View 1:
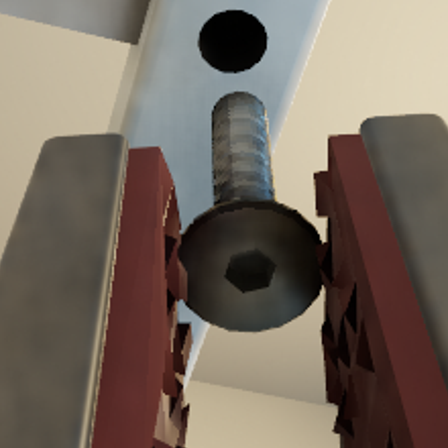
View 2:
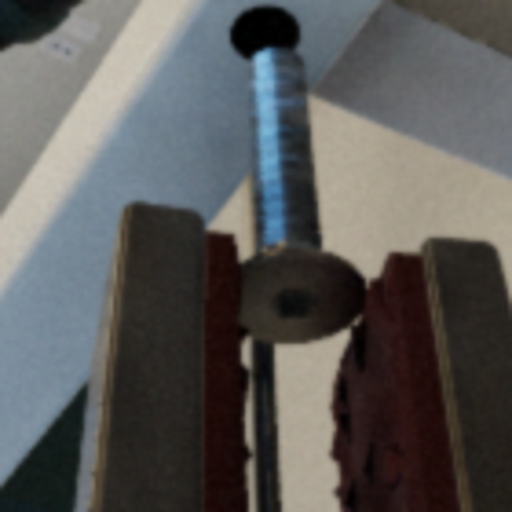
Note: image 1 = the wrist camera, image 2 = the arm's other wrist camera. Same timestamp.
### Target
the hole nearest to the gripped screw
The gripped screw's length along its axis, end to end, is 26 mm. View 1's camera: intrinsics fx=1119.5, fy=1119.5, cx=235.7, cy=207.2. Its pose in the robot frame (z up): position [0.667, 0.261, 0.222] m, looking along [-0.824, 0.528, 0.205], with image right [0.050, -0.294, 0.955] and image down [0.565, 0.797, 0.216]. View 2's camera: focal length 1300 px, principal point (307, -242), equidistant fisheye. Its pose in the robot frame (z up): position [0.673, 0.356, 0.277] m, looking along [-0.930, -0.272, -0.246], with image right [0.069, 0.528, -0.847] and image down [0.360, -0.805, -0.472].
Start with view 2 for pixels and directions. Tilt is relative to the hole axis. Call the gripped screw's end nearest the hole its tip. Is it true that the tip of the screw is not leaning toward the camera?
No
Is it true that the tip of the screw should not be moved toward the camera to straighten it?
Yes
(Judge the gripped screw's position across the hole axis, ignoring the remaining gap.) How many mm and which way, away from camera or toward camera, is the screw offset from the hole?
2.6 mm toward the camera.
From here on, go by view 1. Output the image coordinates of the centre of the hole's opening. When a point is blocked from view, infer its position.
(232, 41)
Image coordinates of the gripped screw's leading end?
(238, 114)
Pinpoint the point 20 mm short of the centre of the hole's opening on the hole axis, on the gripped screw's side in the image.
(244, 156)
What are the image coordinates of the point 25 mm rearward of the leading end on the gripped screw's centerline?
(249, 264)
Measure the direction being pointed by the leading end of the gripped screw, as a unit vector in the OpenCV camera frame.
[-0.03, -0.48, 0.88]
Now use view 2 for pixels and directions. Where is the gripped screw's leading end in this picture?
(276, 64)
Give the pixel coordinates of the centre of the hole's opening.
(265, 34)
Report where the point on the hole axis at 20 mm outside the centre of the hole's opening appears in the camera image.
(276, 174)
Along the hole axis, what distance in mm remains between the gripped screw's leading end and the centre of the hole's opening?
8.7 mm
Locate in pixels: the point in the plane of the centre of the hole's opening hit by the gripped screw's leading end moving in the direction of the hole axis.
(271, 9)
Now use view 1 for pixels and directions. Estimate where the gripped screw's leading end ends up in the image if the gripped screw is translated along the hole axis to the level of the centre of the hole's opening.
(234, 68)
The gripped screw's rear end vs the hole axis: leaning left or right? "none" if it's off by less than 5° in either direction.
none
